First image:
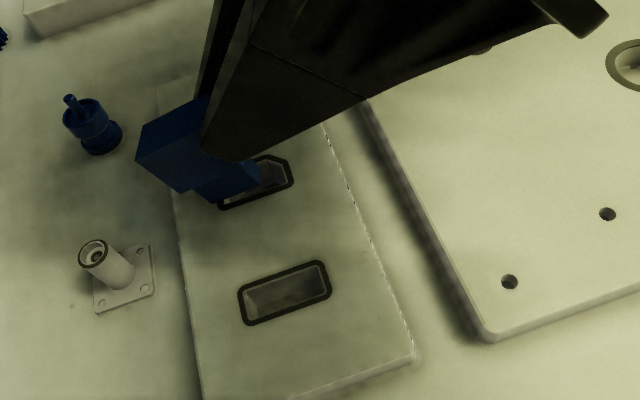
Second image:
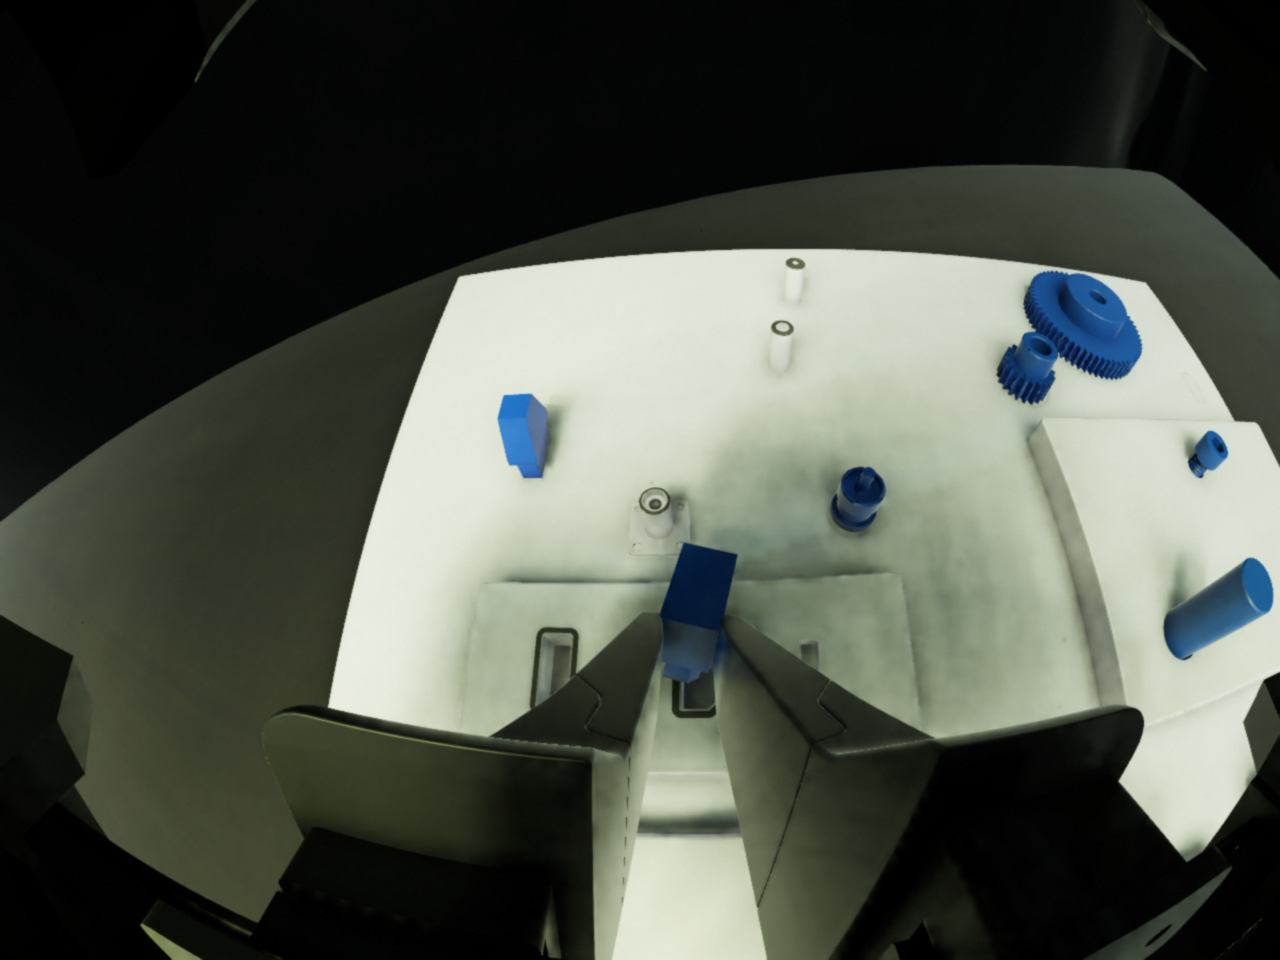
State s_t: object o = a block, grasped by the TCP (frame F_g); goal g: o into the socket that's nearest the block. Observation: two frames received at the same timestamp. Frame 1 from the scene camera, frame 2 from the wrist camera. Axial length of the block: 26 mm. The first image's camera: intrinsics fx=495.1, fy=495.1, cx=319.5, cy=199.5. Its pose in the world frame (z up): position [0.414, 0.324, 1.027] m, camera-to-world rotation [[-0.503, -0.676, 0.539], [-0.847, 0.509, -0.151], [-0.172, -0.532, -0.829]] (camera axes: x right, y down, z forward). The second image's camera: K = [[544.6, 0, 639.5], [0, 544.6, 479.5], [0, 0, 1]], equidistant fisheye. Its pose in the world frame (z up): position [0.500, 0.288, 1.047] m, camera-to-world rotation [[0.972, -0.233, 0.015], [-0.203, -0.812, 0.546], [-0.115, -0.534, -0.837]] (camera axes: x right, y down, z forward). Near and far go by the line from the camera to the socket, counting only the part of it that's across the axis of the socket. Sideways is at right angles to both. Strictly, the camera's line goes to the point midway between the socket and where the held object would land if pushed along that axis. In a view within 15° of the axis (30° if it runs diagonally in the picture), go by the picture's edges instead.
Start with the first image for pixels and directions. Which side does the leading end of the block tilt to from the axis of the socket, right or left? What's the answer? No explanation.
Right
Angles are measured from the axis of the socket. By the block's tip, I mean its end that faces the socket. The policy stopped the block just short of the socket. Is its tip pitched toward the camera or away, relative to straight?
Its tip is pitched toward the camera.
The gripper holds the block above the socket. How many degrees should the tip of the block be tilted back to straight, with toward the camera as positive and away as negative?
-11°
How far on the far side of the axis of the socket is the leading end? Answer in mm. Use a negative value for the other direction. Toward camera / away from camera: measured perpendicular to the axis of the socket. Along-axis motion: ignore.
-2.7
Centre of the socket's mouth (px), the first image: (251, 179)
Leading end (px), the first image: (236, 183)
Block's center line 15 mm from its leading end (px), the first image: (201, 153)
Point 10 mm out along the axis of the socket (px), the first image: (241, 158)
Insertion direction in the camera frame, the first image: [0.17, 0.53, 0.83]
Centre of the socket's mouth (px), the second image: (702, 671)
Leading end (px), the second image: (687, 652)
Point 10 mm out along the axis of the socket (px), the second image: (702, 662)
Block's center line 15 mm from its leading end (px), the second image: (694, 616)
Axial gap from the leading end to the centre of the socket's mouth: 4.7 mm
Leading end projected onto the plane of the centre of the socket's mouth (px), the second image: (688, 657)
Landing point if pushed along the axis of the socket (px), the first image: (241, 192)
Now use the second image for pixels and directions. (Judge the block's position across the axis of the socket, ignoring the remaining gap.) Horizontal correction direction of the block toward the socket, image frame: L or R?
R
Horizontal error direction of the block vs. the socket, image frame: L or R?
L
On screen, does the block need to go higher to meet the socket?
No
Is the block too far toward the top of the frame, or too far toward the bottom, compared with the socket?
Too far toward the top
